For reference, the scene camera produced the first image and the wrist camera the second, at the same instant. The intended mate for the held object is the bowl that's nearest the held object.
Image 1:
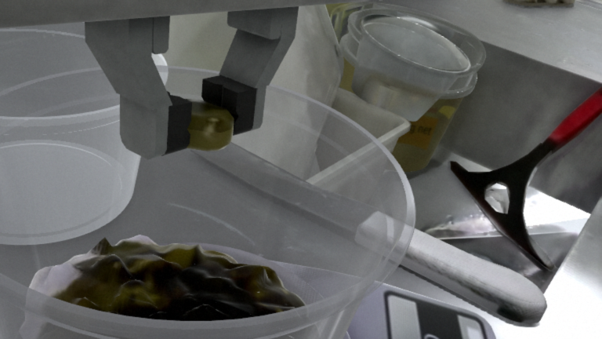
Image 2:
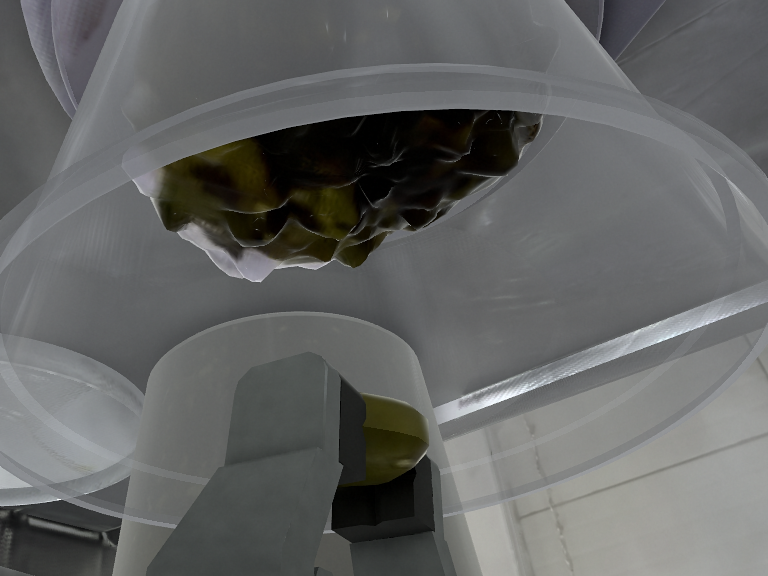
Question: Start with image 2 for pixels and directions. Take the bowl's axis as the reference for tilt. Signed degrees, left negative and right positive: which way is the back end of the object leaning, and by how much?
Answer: -8°

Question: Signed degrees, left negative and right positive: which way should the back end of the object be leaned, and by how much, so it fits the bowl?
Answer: +8°

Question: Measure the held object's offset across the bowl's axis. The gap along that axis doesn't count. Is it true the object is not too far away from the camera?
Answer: Yes

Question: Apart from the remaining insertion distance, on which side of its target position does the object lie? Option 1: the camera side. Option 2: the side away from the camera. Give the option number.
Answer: 1

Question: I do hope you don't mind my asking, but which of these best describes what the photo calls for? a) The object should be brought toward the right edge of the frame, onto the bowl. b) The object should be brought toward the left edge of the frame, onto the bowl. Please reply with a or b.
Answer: a
